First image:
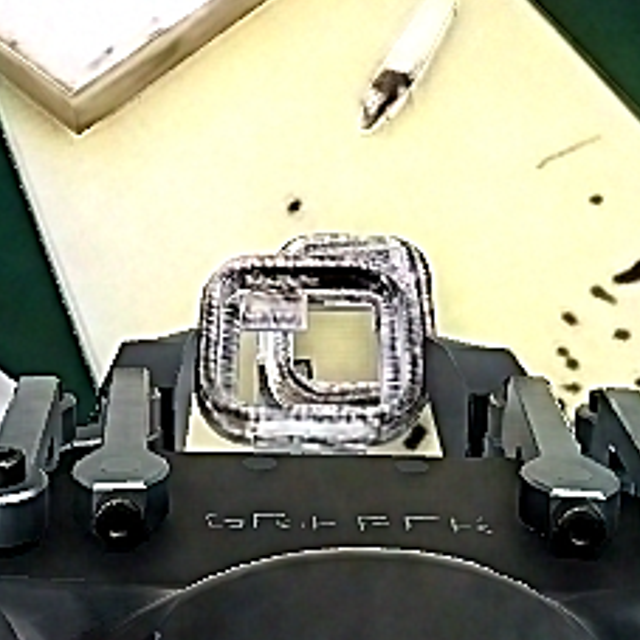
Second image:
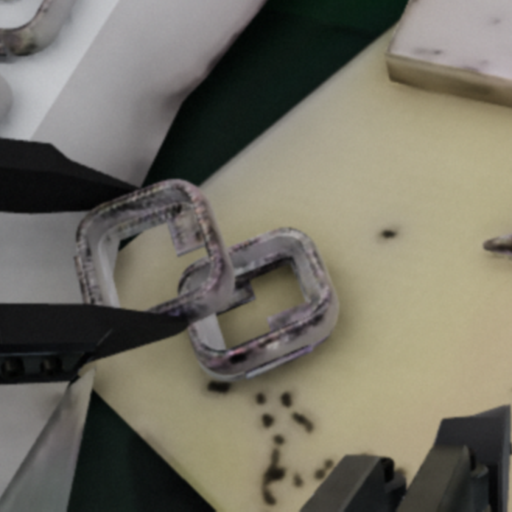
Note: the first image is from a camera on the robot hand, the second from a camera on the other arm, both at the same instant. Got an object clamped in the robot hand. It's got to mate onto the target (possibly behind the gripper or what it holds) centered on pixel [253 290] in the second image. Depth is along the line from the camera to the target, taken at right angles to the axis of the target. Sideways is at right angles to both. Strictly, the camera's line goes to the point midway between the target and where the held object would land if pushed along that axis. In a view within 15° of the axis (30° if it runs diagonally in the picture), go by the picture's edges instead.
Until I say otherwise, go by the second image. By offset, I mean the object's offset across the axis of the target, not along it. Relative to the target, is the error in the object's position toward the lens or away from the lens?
Away from the lens

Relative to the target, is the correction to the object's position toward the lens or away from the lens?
Toward the lens

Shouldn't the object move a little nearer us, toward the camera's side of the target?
Yes

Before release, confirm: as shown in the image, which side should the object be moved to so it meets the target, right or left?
Right

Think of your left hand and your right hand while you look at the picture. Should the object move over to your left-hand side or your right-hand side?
It should move over to the right-hand side.

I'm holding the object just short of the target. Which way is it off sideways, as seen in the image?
Left.
